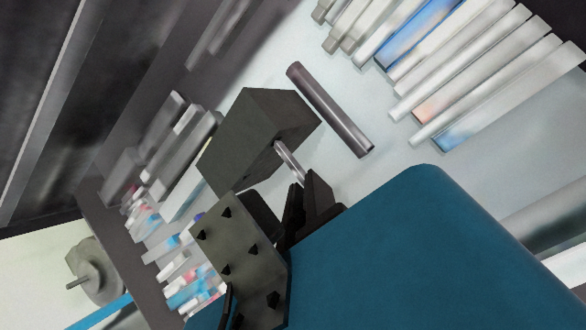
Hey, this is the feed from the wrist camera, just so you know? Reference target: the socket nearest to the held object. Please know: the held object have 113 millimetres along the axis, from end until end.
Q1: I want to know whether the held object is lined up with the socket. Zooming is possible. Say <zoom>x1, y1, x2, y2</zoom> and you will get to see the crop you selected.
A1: <zoom>220, 70, 320, 170</zoom>
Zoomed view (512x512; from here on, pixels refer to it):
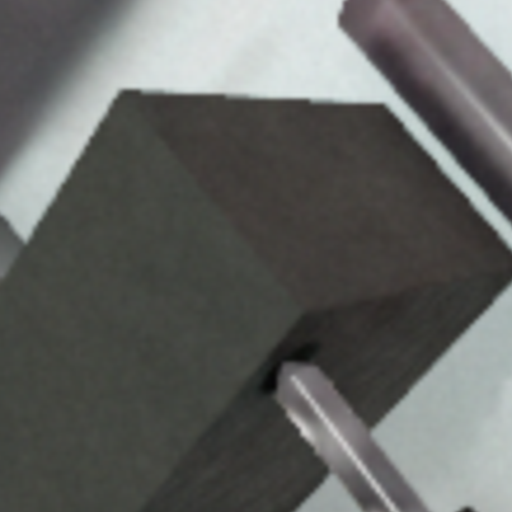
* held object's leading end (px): x=283, y=364
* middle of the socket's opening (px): x=287, y=369
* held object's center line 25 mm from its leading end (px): x=380, y=491
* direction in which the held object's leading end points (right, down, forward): [-0.60, -0.78, 0.16]
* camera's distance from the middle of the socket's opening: 19.8 cm
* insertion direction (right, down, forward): [-0.62, -0.77, 0.17]
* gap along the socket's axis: 1.9 mm
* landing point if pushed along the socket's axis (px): x=276, y=355

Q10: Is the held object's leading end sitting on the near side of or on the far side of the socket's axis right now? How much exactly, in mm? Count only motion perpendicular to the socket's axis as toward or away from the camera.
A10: Unclear from this view: somewhere between 19.0 mm to the near side and 7.0 mm to the near side. A closer look or another angle would help.
